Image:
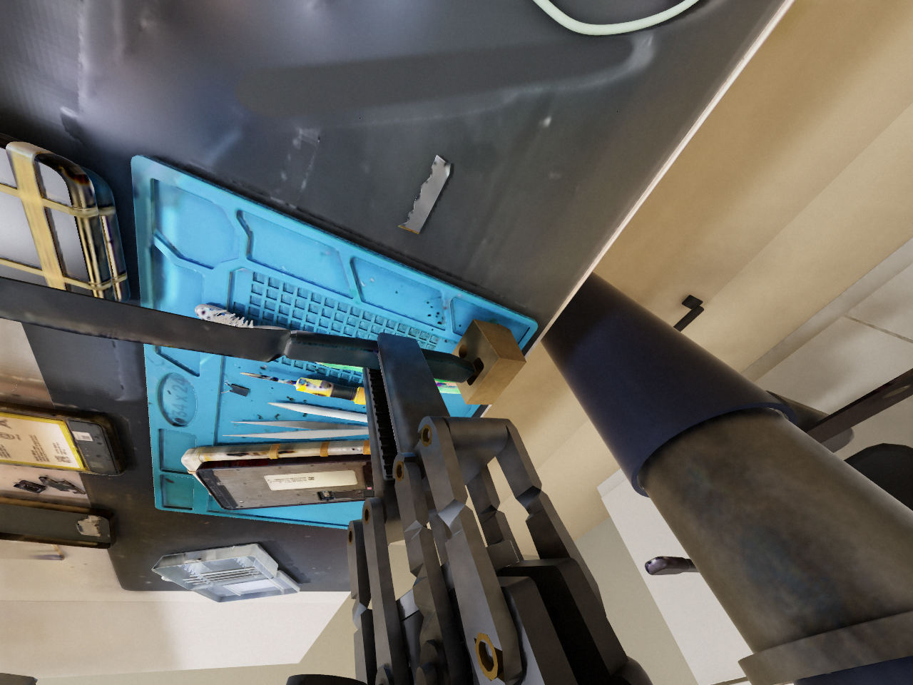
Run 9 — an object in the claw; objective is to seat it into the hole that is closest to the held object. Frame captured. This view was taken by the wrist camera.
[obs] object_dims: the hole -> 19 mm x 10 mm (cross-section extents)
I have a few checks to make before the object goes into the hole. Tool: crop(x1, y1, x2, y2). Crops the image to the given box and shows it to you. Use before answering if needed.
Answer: crop(390, 320, 490, 420)
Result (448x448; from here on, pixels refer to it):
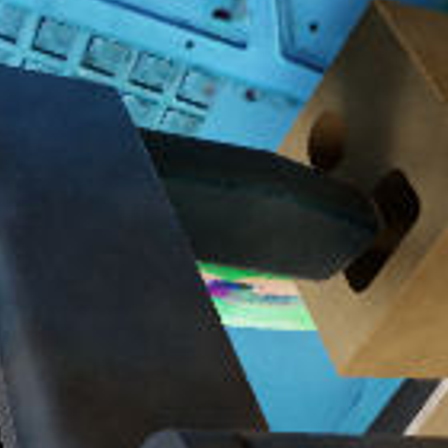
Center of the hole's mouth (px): (376, 231)
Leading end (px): (363, 231)
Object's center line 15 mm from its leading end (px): (275, 216)
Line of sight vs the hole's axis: 51 degrees
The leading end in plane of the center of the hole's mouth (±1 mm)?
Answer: Yes
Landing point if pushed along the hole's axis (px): (368, 231)
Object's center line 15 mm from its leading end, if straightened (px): (277, 222)
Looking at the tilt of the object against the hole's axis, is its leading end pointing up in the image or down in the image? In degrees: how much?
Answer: Down, 3 degrees
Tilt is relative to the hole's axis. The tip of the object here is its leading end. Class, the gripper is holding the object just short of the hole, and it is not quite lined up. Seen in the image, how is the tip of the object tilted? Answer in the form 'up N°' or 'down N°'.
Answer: down 3°
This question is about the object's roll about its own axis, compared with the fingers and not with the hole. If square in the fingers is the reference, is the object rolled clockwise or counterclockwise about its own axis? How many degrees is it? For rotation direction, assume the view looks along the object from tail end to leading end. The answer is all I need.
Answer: Clockwise, 1 degree
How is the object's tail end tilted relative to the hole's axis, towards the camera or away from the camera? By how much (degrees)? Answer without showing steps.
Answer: Away, 2 degrees
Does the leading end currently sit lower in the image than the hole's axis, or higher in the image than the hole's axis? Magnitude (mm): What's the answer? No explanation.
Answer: 0 mm
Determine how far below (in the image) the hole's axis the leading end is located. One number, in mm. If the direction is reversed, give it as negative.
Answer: 0
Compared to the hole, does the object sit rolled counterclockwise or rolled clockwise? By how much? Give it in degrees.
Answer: Clockwise, 2 degrees
